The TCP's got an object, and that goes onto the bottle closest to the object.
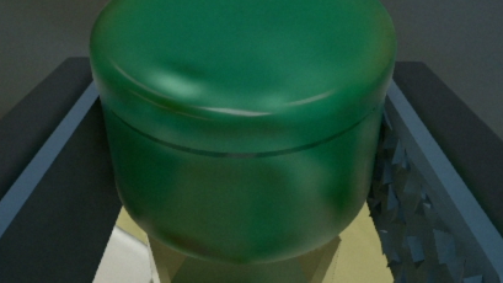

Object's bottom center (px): (241, 163)
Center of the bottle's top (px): (241, 232)
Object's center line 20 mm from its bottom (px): (241, 40)
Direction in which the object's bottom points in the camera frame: [0.03, 0.78, 0.63]
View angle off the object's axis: 46°
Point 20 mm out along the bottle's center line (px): (243, 142)
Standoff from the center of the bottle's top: 13 mm
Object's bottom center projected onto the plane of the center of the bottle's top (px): (240, 218)
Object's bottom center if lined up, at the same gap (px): (242, 178)
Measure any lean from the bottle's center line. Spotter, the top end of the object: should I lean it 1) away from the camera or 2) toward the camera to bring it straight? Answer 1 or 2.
2
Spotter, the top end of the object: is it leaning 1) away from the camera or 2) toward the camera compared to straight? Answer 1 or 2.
1
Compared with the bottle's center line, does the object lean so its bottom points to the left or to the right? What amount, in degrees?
Right, 1°
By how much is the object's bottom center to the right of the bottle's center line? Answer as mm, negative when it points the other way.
0
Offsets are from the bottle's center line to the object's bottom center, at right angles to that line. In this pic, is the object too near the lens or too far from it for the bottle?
Too far
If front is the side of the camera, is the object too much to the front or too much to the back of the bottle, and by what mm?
Too much to the back, 3 mm.
